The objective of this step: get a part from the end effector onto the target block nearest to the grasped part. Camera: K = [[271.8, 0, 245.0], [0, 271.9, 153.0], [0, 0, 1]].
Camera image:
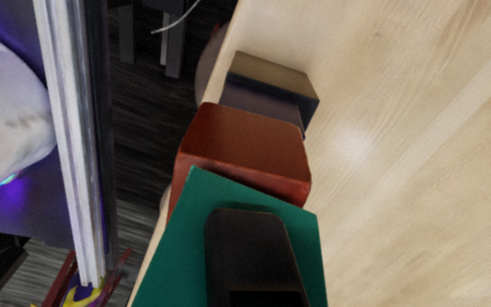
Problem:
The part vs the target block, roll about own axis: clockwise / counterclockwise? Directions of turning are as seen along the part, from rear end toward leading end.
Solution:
clockwise

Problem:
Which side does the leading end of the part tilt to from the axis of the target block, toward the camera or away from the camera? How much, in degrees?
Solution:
toward, 3.6°

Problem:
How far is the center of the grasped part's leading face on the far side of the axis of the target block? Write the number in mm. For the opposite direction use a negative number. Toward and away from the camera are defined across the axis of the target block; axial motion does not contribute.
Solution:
-2.5

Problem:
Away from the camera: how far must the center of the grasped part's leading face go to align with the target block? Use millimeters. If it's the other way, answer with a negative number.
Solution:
2.5

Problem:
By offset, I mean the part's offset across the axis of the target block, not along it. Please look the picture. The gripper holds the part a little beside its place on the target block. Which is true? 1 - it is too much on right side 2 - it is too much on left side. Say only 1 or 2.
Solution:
1

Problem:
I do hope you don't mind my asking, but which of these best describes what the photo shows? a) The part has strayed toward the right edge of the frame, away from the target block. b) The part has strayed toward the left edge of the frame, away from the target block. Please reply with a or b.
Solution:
a
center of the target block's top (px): (231, 217)
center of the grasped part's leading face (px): (231, 228)
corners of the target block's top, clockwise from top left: (174, 151), (315, 185), (272, 267), (161, 244)
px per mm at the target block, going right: 2.5
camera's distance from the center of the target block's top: 11.1 cm
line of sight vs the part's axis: 52.0°
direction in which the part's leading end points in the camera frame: [0.13, -0.58, 0.81]

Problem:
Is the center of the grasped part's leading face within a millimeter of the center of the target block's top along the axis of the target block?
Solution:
no
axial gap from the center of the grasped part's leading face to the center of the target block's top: 7.6 mm
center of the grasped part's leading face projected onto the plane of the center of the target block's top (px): (233, 213)
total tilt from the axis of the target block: 5.3°
